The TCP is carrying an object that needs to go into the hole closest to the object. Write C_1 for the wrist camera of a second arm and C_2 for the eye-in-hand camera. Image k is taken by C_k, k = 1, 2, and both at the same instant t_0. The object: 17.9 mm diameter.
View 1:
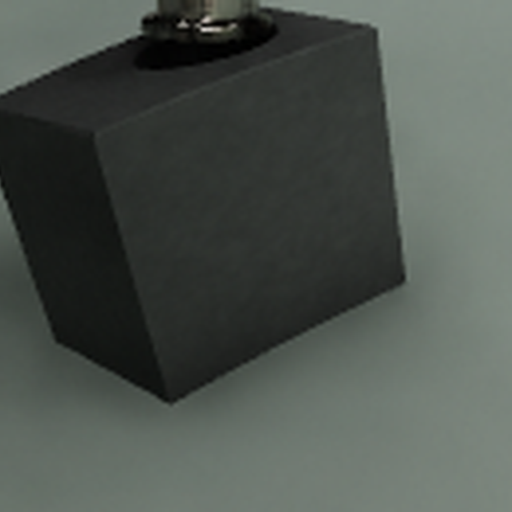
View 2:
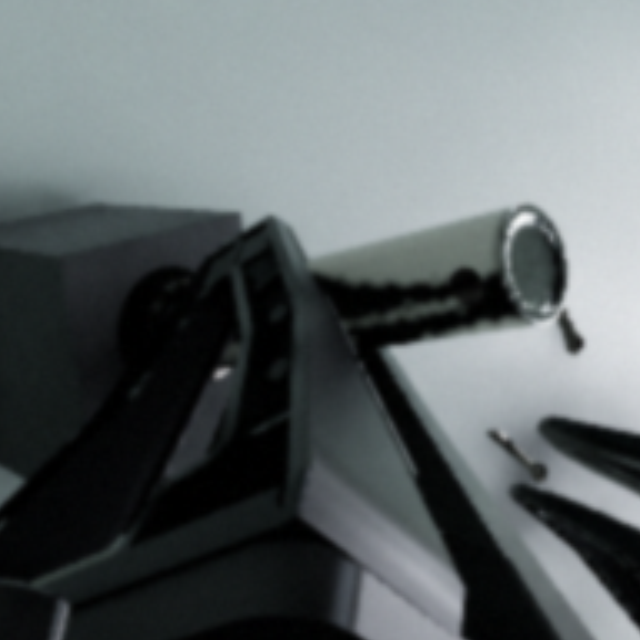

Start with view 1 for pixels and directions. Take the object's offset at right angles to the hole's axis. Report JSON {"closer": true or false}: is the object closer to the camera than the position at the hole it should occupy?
{"closer": true}
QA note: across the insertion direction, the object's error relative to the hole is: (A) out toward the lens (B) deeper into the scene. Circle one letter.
A
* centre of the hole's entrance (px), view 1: (205, 44)
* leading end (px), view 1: (204, 31)
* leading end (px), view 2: (189, 332)
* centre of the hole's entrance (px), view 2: (169, 328)
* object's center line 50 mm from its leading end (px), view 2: (437, 283)
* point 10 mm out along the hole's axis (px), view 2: (206, 336)
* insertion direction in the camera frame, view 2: [-0.62, -0.16, 0.77]
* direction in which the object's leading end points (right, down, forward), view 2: [-0.62, 0.10, 0.78]
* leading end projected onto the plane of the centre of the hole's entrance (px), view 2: (179, 330)
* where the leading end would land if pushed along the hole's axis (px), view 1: (207, 47)
